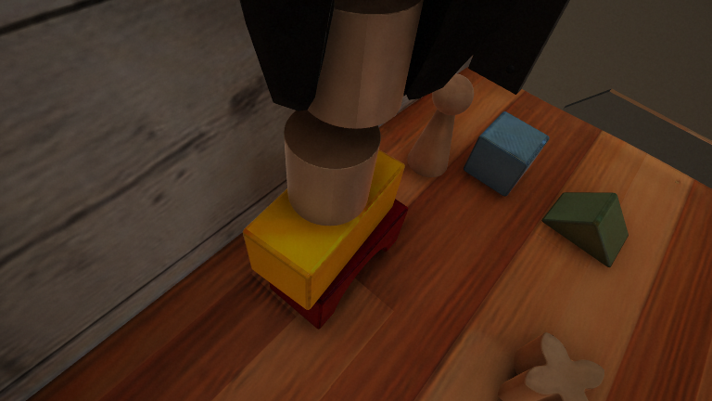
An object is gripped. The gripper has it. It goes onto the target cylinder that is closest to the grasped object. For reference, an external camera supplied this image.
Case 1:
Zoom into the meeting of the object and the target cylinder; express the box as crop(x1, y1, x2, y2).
crop(200, 0, 480, 280)
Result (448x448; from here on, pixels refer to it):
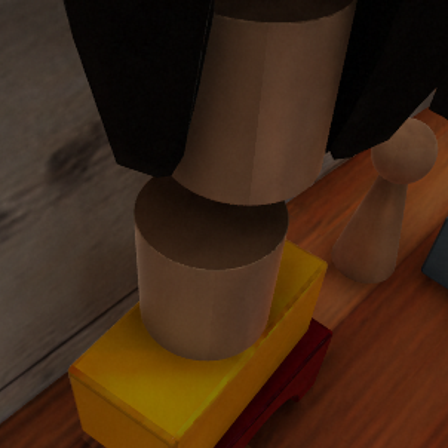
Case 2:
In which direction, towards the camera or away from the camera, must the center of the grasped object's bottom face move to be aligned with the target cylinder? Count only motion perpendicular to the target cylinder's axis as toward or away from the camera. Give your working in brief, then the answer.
Bottom at x=241, y=153, target cylinder at x=212, y=210
Gap along the axis ≈ 8.9 mm
Pushed straight on, it lands at x=237, y=190
Its miss has a component of 22.4 px away from the camera
Scale that way ≈ 3.71 px/mm
Offset = 22.4 / 3.71 = 6.0 mm
Final answer: Towards
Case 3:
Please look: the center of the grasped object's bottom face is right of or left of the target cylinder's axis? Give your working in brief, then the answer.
Bottom at x=241, y=153, target cylinder at x=212, y=210
Gap along the axis ≈ 8.9 mm
Pushed straight on, it lands at x=237, y=190
Its miss has a component of 22.8 px right
Scale that way ≈ 5.36 px/mm
Offset = 22.8 / 5.36 = 4.3 mm
Final answer: Right
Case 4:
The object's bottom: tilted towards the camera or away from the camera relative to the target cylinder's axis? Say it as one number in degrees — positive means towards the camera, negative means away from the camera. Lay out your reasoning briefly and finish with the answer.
If it were straight, the object would be seen about 51° from end-on
It's seen about 54° from end-on
Its top leans 54 - 51 = 3° away from the camera, so its bottom points towards the camera
Final answer: 3
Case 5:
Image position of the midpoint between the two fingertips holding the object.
x=236, y=111
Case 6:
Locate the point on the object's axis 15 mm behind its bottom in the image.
x=248, y=74
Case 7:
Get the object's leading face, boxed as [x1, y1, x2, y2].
[161, 108, 322, 206]
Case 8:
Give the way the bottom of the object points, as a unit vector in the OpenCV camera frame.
[-0.08, 0.63, 0.77]
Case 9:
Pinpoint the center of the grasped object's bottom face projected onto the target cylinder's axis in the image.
x=215, y=173
